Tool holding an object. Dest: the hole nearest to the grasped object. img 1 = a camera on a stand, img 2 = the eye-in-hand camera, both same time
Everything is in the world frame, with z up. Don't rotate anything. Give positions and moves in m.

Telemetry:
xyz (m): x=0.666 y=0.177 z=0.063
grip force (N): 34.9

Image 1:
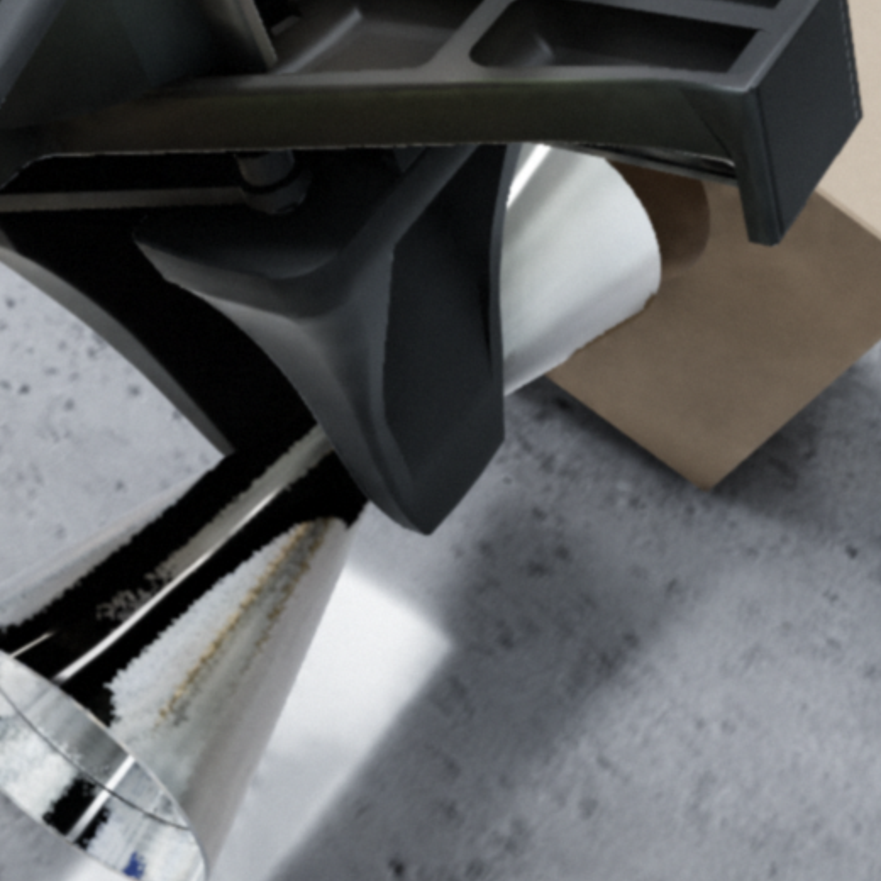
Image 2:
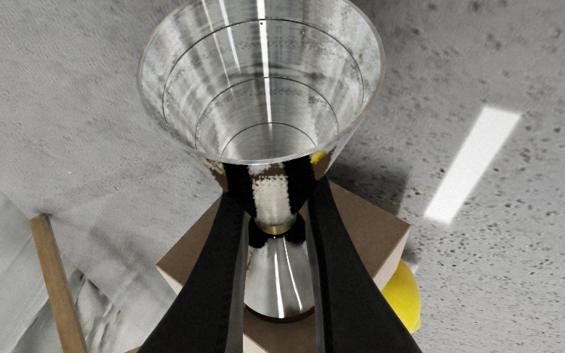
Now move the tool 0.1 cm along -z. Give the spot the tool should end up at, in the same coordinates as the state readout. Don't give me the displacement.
x=0.666 y=0.177 z=0.062
